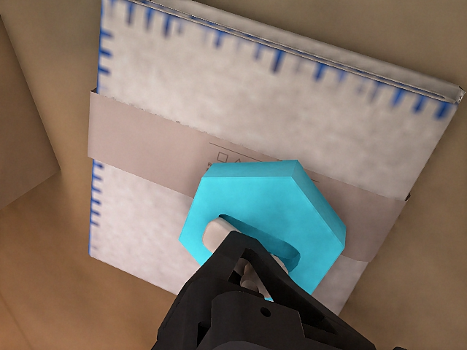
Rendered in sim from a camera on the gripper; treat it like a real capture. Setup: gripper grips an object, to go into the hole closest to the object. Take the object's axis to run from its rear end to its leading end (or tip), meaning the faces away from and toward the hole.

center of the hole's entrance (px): (255, 244)
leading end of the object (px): (248, 252)
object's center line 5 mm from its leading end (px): (242, 257)
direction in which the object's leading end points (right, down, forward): [0.54, -0.24, 0.80]
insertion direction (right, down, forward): [0.29, -0.45, 0.85]
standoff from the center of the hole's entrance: 8.6 mm
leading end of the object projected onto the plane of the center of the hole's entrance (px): (252, 242)

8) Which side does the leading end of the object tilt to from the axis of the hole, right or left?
right

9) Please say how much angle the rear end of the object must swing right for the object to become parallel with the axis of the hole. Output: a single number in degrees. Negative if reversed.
19

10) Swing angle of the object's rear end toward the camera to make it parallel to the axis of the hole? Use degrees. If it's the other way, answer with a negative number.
-4

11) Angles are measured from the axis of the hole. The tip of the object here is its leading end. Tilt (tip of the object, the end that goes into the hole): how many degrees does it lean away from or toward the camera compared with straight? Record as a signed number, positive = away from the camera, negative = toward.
4°
